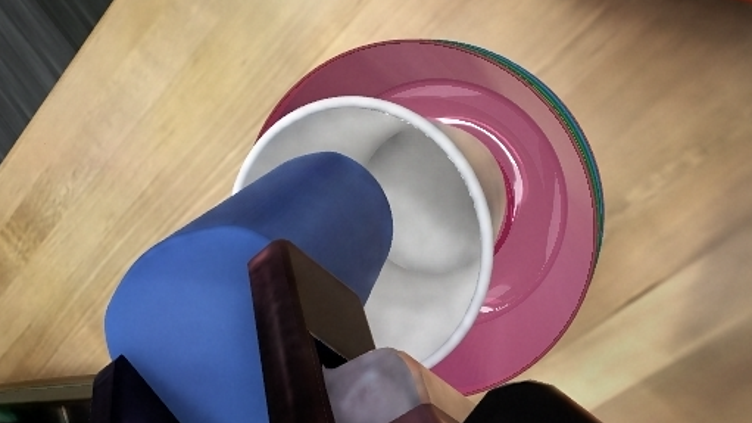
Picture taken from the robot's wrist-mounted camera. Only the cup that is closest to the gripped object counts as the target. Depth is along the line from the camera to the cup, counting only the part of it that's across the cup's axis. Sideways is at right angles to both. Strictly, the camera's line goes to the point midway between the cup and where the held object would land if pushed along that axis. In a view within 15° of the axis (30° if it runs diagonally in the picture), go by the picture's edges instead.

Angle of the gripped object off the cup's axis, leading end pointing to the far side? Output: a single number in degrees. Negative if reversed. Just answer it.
9

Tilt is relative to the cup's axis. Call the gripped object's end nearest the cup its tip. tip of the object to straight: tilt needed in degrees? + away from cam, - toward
-9°

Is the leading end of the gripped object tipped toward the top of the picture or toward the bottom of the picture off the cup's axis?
up

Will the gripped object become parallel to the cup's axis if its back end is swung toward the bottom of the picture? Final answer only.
no
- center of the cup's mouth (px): x=345, y=248
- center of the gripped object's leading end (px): x=318, y=225
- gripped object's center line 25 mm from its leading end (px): x=296, y=251
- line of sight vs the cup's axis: 25°
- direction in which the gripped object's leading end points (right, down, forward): [0.24, -0.26, 0.94]
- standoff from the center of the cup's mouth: 6.8 mm
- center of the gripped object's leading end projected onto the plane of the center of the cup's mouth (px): x=329, y=220
